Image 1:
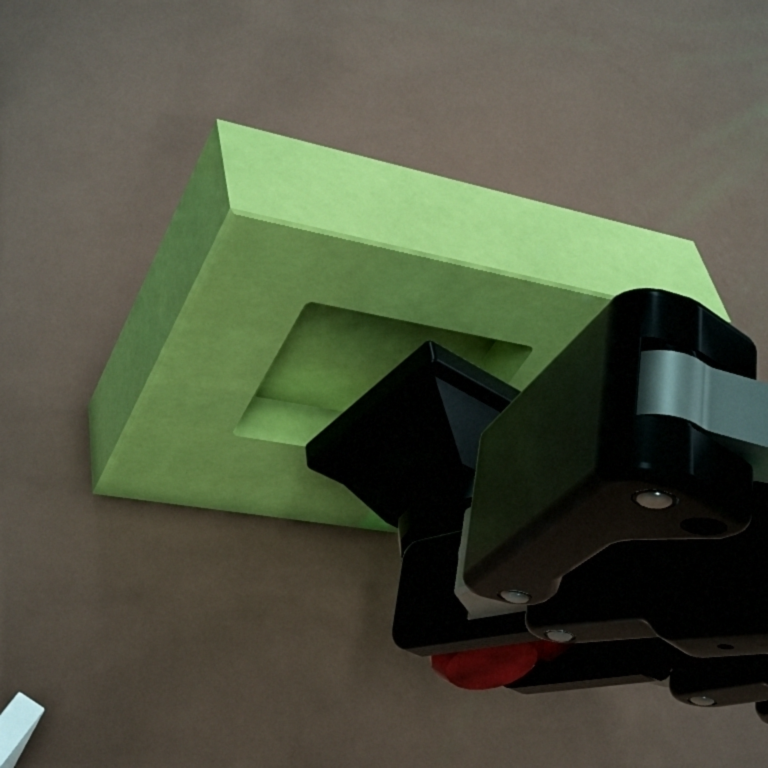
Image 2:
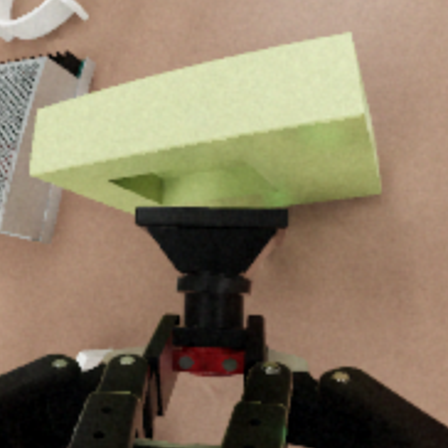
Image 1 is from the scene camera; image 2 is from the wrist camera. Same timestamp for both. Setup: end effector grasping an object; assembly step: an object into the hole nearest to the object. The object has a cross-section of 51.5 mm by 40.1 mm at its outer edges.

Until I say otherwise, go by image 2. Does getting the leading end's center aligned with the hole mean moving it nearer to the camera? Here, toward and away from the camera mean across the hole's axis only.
no

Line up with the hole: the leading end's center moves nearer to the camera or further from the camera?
further

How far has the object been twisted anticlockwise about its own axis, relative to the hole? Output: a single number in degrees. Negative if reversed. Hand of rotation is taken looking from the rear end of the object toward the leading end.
-17

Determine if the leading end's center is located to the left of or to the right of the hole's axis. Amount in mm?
7.6 mm right

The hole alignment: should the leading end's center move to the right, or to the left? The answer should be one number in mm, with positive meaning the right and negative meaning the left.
-7.6

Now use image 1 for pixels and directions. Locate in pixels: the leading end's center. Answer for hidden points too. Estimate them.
(449, 436)

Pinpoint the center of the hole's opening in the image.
(382, 391)

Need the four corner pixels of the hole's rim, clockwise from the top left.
(306, 300), (535, 347), (445, 468), (231, 435)

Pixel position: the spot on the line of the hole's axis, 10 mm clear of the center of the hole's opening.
(389, 425)

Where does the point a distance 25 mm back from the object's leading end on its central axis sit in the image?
(469, 526)

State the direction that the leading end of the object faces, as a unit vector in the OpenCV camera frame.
[-0.14, -0.72, 0.68]

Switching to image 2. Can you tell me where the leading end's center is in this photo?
(216, 219)

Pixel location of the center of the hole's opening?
(196, 185)

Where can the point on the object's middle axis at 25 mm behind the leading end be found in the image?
(214, 286)

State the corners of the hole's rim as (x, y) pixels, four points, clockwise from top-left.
(106, 180), (242, 158), (278, 190), (163, 205)

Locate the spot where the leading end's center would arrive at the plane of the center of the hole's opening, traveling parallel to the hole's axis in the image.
(215, 178)

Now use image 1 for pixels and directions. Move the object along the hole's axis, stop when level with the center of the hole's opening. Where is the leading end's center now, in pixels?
(435, 383)

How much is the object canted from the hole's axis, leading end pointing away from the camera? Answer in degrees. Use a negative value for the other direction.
3

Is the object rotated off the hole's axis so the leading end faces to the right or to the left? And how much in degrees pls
2° right

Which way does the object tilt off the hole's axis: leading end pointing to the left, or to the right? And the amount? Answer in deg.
2° right
